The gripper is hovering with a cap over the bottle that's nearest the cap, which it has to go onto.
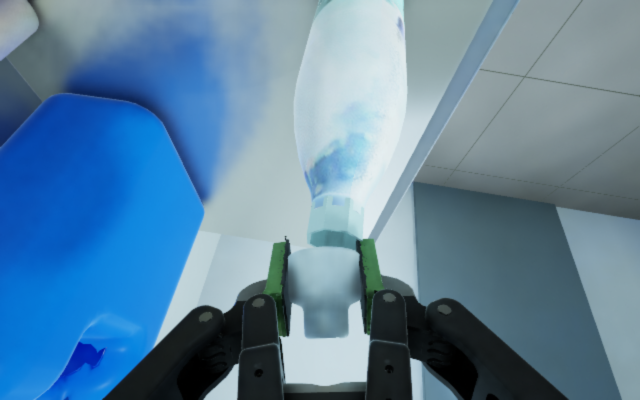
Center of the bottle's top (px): (333, 242)
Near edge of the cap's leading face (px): (325, 245)
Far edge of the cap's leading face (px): (322, 264)
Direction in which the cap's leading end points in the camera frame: [-0.03, -0.91, 0.42]
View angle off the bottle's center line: 64 degrees
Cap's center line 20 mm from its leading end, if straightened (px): (318, 297)
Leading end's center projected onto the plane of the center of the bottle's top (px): (326, 238)
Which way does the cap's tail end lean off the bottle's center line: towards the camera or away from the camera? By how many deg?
8 degrees away
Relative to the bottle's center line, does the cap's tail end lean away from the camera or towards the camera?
Away
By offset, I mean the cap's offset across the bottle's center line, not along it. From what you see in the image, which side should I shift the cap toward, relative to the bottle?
The right
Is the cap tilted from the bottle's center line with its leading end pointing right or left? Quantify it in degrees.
9 degrees left
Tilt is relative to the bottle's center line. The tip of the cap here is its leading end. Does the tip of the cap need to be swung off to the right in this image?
Yes.
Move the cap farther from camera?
Yes
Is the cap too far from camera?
No
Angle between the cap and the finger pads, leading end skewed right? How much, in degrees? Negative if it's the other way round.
0
